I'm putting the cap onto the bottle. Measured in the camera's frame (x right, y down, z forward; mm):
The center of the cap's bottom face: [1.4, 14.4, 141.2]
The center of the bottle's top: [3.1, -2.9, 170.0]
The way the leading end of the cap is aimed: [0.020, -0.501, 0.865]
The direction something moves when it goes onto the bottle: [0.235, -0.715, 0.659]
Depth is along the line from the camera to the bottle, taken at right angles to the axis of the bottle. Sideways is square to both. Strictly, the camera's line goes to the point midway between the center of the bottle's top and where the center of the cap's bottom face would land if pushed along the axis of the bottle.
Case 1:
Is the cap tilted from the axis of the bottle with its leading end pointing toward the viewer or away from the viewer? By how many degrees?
Away, 19.4°
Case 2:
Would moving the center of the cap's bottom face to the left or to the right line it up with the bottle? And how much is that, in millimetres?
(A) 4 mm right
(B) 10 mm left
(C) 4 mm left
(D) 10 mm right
C
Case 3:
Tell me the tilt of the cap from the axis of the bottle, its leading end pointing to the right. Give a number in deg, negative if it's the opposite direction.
-8.6
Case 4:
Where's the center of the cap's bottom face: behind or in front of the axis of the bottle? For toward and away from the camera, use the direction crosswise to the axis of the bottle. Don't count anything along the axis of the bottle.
In front
